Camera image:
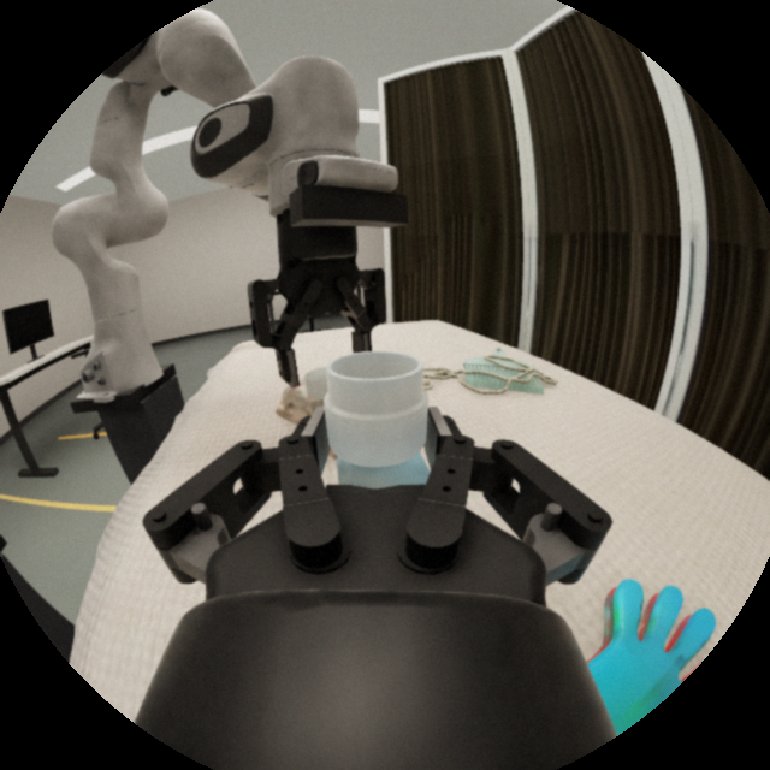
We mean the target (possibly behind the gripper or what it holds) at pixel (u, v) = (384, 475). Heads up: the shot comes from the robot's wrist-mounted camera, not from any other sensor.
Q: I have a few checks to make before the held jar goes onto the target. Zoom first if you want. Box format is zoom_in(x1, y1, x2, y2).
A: zoom_in(250, 320, 520, 590)
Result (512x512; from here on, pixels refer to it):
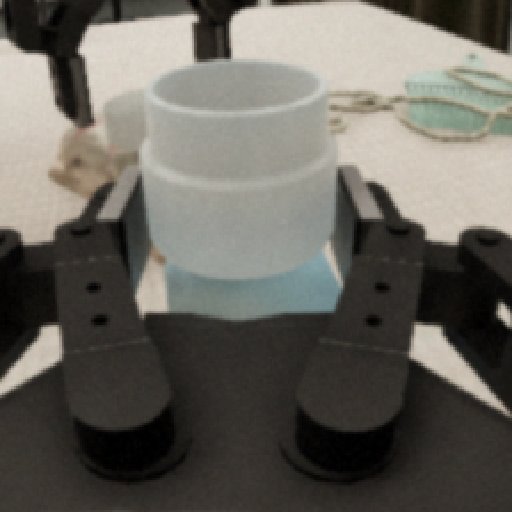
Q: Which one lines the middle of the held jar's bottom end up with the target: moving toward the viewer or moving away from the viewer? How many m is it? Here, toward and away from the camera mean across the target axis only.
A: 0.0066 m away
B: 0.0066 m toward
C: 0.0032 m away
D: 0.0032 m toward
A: D
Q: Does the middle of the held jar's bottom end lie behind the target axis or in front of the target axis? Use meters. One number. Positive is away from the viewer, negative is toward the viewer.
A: +0.0032
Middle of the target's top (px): (255, 295)
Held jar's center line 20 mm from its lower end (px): (239, 160)
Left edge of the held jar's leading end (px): (151, 228)
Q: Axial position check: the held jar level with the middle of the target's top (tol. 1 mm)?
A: No
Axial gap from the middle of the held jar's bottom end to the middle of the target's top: 0.0224 m
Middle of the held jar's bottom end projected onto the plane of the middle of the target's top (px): (245, 289)
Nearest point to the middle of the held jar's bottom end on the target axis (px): (251, 232)
